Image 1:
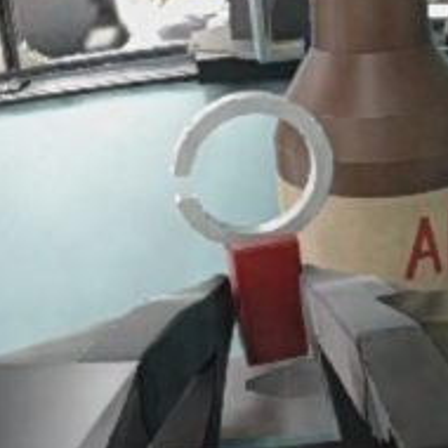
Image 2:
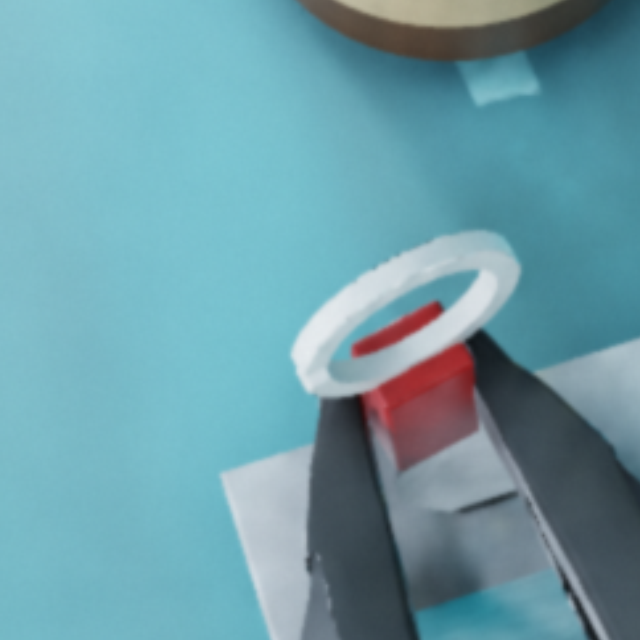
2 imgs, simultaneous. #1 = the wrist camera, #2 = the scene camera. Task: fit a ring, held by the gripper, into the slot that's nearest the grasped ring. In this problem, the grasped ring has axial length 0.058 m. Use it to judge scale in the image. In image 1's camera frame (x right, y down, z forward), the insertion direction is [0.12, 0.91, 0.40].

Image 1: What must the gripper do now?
Shift the ring 0.78 cm right and 0.82 cm closer to the camera. Then slide it straight in.
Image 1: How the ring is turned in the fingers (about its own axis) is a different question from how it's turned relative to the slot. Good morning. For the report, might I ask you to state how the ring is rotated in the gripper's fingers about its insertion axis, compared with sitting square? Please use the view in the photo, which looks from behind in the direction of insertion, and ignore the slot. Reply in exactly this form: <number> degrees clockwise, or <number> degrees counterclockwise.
9 degrees counterclockwise
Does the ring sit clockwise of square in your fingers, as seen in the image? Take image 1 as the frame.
No
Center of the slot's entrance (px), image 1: x=313, y=379
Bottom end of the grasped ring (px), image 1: x=274, y=350
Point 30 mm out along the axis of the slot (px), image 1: x=302, y=252
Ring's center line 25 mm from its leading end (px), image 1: x=262, y=249
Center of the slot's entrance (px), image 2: x=493, y=461
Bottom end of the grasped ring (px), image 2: x=423, y=421
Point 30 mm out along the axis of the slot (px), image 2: x=488, y=387
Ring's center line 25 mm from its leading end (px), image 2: x=413, y=361
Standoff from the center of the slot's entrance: 0.28 cm
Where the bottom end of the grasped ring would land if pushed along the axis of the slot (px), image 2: x=424, y=428
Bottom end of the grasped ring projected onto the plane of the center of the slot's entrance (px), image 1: x=275, y=361
